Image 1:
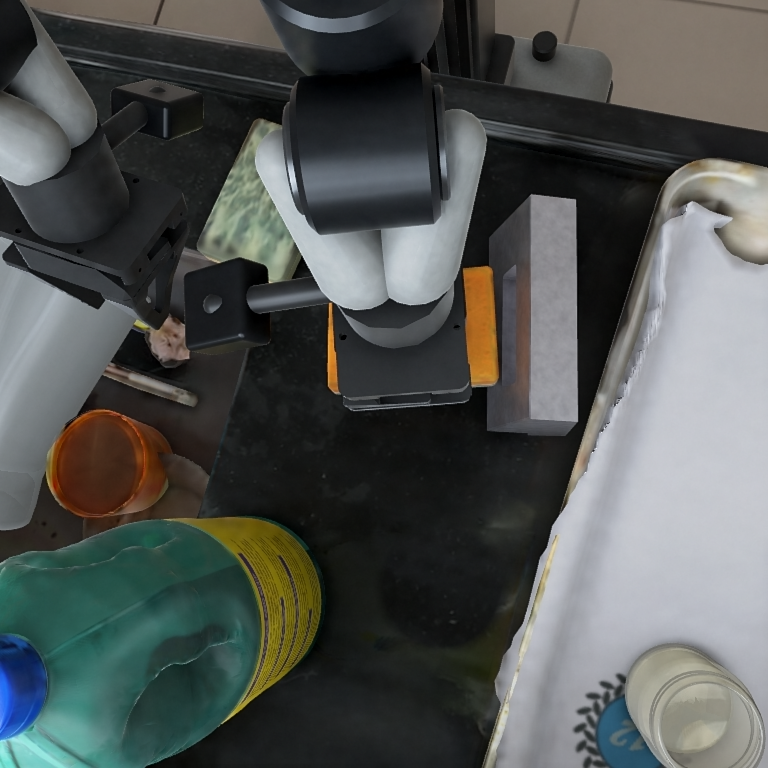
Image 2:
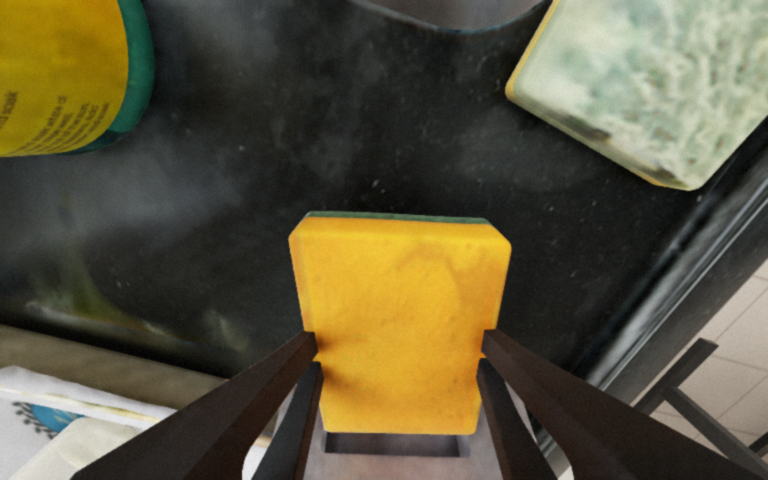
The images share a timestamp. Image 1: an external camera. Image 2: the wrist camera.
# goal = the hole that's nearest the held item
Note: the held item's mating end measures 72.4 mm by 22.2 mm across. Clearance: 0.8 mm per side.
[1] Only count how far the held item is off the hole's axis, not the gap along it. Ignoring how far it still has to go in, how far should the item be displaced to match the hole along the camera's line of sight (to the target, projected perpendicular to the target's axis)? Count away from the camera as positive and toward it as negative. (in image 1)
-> -4.4 mm

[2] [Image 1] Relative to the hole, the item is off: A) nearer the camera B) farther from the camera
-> B

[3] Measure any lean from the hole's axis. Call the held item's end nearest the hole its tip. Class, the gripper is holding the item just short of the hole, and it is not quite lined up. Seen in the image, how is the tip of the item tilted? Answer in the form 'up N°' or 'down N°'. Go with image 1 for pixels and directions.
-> up 8.2°

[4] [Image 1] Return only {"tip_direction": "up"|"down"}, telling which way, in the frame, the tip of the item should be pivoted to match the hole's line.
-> {"tip_direction": "down"}

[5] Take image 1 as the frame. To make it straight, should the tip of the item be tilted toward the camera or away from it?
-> The tip should be tilted 14.5° away from the camera.

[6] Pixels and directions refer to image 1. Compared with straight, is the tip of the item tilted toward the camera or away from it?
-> The tip is tilted 14.5° toward the camera.

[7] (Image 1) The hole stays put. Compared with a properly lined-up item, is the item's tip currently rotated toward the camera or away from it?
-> The tip is rotated 14.5° toward the camera.
